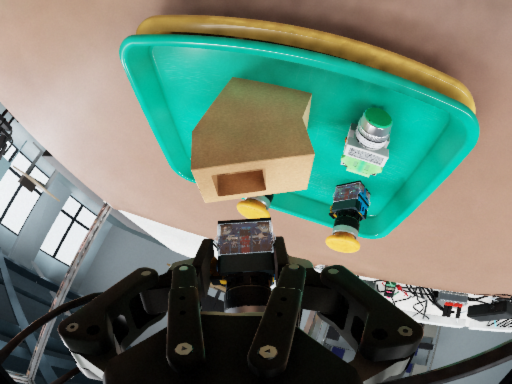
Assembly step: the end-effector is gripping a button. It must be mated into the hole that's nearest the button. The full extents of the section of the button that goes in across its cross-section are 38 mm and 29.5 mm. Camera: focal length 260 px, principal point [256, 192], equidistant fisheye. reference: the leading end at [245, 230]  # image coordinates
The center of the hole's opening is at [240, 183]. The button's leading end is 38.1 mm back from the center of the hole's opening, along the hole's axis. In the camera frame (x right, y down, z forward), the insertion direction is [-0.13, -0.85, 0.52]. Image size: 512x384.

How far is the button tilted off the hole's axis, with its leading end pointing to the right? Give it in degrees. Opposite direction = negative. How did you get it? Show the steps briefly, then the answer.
Leading end at [245, 230]
50 mm back along its center line: [249, 300]
If it were straight, that would be at [254, 302]
The difference has a component of 5.5 px to the left
At about 1.64 px/mm, that's 5.5 / 1.64 = 3.4 mm
Its back end leans asin(3.4 / 50) = 4° that way, so its leading end points to the right
Answer: 4
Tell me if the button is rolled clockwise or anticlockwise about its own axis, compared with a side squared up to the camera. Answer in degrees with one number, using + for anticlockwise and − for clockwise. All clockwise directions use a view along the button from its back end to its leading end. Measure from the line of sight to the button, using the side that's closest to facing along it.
3
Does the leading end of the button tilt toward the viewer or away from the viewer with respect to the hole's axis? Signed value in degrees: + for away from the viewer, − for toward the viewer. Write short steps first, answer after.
If it were straight, the button would be seen about 67° from end-on
It's seen about 59° from end-on
Its back end leans 67 - 59 = 8° toward the viewer, so its leading end points away from the viewer
Answer: 8
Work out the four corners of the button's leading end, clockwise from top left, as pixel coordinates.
[217, 220], [270, 217], [270, 238], [224, 241]
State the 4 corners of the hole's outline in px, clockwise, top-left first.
[211, 175], [265, 168], [265, 190], [218, 196]
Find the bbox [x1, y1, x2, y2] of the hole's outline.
[211, 168, 265, 196]
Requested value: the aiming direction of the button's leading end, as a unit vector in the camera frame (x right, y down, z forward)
[-0.06, -0.77, 0.64]
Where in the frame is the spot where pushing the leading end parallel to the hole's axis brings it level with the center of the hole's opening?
[240, 184]
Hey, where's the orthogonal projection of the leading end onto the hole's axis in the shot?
[245, 229]
